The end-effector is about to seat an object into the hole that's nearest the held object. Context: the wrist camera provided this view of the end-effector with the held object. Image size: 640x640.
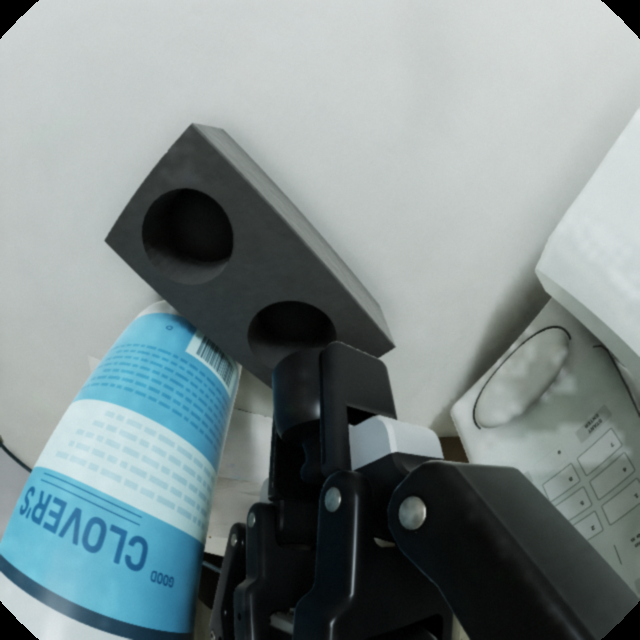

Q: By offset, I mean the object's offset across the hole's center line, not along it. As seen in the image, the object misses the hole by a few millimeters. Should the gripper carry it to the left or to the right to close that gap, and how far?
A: To the left, 8 mm
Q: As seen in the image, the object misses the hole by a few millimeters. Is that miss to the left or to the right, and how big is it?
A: To the right, 8 mm
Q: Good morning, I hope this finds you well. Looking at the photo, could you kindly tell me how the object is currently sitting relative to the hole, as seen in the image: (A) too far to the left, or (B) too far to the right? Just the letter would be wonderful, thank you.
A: B
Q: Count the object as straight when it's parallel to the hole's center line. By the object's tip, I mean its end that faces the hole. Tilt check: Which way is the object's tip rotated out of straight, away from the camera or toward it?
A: The tip is rotated 15° toward the camera.
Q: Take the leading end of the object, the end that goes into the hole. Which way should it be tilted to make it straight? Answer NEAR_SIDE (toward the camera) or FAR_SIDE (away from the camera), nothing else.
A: FAR_SIDE
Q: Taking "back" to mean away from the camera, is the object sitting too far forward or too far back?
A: too far back
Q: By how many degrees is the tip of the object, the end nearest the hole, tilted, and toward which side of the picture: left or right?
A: 7° to the left
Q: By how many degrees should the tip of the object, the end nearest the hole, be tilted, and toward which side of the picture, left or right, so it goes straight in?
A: 7° to the right
